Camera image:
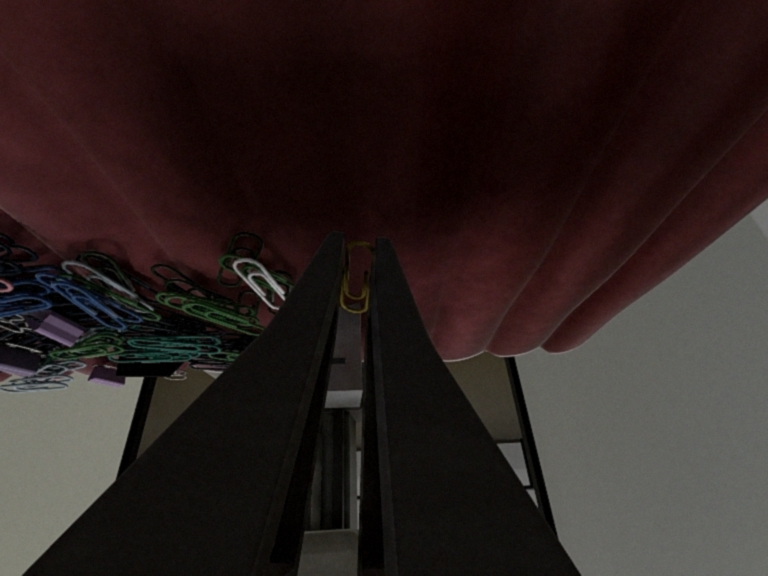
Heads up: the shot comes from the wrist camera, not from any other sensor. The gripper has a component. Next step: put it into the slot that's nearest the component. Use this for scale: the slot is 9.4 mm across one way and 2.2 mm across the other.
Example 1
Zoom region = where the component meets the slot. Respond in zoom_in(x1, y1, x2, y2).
zoom_in(270, 240, 430, 400)
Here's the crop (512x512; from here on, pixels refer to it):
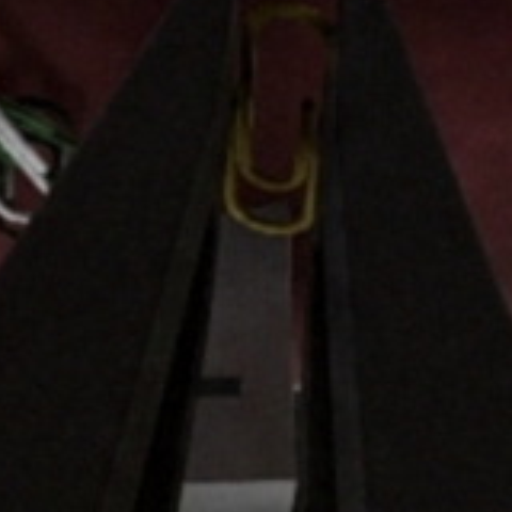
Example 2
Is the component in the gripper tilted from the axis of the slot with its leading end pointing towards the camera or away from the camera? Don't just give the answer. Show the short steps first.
If it were straight, the component would be seen about 27° from end-on
It's seen about 32° from end-on
Its back end leans 32 - 27 = 5° away from the camera, so its leading end points towards the camera
Answer: towards
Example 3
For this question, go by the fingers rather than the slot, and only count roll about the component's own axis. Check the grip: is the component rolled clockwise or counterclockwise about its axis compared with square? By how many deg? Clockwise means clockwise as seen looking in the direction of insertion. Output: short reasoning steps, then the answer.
Across its leading end, its midline runs from (234, 221) to (298, 237)
Square in the fingers, that would run from (233, 226) to (298, 232)
So it's rolled about 10° clockwise
Answer: clockwise, 10 degrees
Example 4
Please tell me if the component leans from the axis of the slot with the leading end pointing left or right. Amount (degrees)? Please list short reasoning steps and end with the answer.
Leading end at (266, 229)
20 mm back along its center line: (279, 89)
If it were straight, that would be at (274, 105)
The difference has a component of 5.2 px right
At about 13.49 px/mm, that's 5.2 / 13.49 = 0.4 mm
Its back end leans asin(0.4 / 20) = 1° that way, so its leading end points left
Answer: left, 1 degree
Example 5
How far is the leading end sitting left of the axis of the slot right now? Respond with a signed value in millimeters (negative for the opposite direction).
-6.0
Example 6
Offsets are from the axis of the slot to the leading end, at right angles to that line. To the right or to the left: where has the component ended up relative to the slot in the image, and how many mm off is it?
To the right, 6.0 mm
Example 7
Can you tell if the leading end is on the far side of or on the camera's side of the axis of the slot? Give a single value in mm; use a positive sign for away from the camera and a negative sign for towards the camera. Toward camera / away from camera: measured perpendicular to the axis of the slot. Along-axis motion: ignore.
4.0
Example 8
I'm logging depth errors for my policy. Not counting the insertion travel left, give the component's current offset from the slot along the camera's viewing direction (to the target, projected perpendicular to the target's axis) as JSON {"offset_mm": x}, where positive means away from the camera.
{"offset_mm": 4.0}
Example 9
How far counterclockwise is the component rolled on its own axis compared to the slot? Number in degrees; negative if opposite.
-16
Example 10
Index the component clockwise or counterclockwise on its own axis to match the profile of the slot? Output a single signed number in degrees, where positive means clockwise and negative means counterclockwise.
-16
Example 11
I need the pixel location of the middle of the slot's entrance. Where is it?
(201, 386)
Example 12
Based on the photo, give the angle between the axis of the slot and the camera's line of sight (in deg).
20 degrees
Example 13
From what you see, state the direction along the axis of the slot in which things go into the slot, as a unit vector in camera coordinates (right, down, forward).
[-0.10, 0.51, 0.85]
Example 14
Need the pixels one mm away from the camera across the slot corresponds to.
9.0
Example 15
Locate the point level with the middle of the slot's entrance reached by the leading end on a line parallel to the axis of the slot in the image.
(258, 351)
